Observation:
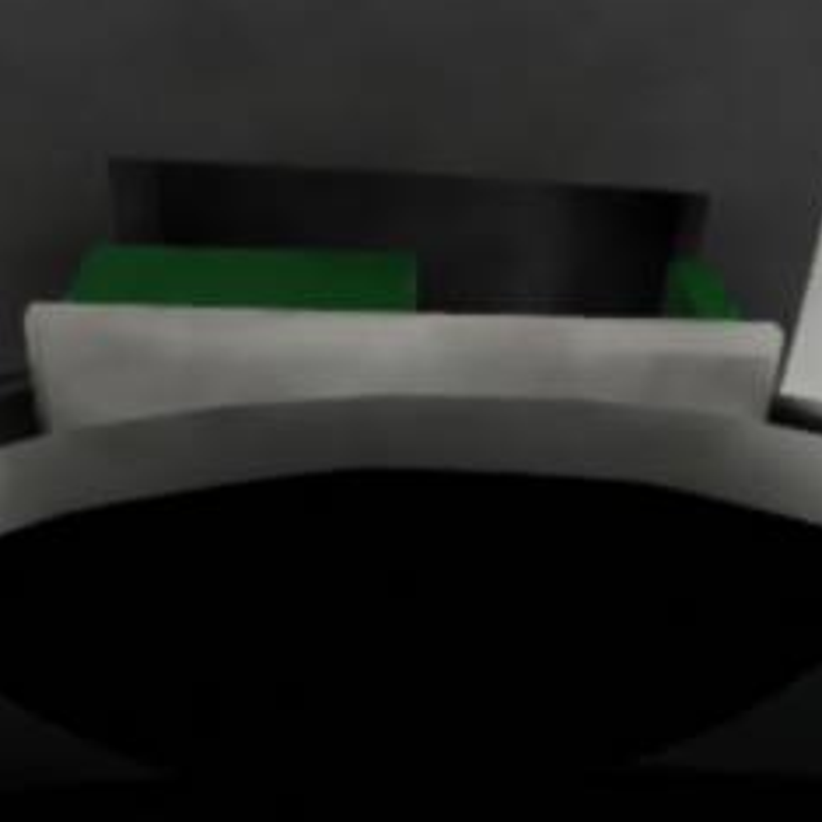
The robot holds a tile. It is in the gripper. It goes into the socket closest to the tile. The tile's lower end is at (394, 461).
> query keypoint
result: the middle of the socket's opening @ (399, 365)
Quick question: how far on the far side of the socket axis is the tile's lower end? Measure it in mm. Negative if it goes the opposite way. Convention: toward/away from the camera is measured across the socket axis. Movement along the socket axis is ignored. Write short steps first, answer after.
Leading end at (394, 461), socket at (399, 365)
Gap along the axis ≈ 10.7 mm
Pushed straight in, it lands at (405, 392)
Its miss has a component of 26.2 px away from the camera
Scale that way ≈ 7.07 px/mm
Offset = 26.2 / 7.07 = 3.7 mm
Final answer: 3.7
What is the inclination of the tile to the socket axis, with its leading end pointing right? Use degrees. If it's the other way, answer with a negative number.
-5
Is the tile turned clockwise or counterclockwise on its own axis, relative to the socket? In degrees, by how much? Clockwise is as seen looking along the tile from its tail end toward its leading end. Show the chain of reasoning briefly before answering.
Across its leading end, its midline runs from (113, 451) to (673, 464)
Matched to the socket, that would run from (113, 454) to (674, 461)
So it's rolled about 1° clockwise
Final answer: 1 degree clockwise
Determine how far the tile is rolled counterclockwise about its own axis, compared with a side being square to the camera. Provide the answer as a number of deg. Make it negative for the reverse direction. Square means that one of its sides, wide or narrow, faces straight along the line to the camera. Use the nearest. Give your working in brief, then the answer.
Across its leading end, its midline runs from (113, 451) to (673, 464)
Square to the camera, that would run from (114, 459) to (675, 455)
So it's rolled about 2° clockwise
Final answer: -2
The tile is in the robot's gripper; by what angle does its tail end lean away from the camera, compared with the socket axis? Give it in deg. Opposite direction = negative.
-11
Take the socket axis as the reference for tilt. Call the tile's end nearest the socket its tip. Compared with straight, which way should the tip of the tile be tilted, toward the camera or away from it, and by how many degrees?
Toward the camera, 11°
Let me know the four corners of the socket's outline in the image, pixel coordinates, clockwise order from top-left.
(106, 157), (710, 194), (641, 533), (160, 493)
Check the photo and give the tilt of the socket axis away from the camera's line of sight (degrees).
40
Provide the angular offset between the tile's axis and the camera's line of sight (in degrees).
34
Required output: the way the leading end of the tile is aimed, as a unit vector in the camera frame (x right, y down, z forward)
[0.00, -0.43, 0.90]
